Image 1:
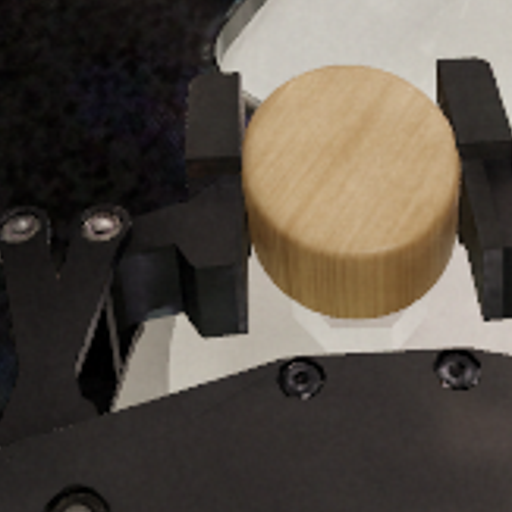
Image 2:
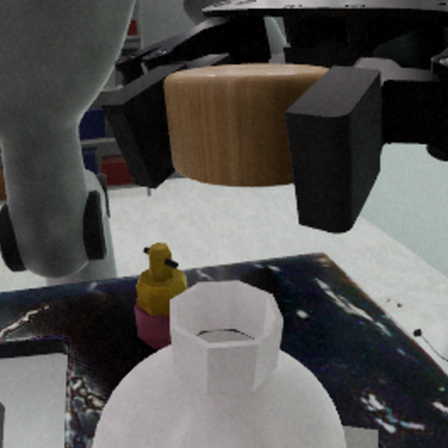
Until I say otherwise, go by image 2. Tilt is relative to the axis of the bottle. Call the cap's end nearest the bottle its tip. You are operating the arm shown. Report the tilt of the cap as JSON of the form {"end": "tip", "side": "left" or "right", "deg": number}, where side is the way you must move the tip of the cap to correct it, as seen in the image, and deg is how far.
{"end": "tip", "side": "left", "deg": 4}
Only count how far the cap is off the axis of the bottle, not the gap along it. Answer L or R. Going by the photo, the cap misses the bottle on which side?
R
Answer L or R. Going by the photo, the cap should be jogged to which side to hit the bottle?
L
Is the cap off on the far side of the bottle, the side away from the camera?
Yes
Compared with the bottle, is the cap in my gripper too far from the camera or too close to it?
It's too far from the camera.
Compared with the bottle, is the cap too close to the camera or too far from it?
Too far
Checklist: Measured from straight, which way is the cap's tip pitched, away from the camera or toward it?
The tip is pitched 5° away from the camera.
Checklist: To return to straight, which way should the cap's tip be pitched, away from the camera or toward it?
The tip should be pitched 5° toward the camera.
